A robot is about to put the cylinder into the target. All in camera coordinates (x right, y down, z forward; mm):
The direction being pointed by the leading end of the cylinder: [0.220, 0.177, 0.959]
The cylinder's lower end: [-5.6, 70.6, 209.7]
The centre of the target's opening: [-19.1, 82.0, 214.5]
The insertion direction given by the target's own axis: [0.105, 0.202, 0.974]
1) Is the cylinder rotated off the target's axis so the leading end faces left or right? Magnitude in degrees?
right, 7 deg
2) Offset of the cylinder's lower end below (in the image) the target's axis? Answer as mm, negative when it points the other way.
-10.2
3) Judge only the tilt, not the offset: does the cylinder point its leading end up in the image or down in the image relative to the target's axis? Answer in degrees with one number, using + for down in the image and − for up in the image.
-1
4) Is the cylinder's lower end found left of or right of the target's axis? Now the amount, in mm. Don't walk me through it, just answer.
right, 14.1 mm
